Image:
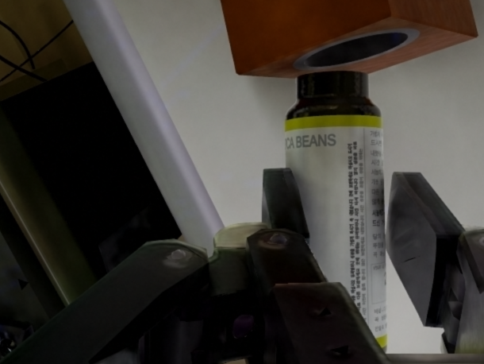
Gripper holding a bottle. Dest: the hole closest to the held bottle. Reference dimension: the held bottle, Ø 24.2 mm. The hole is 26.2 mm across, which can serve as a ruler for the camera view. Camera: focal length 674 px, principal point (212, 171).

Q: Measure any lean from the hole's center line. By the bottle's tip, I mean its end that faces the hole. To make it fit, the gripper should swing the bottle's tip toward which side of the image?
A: Left
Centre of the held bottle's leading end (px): (332, 77)
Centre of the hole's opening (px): (355, 50)
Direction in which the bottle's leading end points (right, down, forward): [-0.02, -1.00, 0.03]
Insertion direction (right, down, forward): [-0.21, -0.98, 0.08]
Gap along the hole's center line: 5.2 mm
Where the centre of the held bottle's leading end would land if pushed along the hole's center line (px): (327, 57)
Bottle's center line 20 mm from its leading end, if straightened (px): (349, 154)
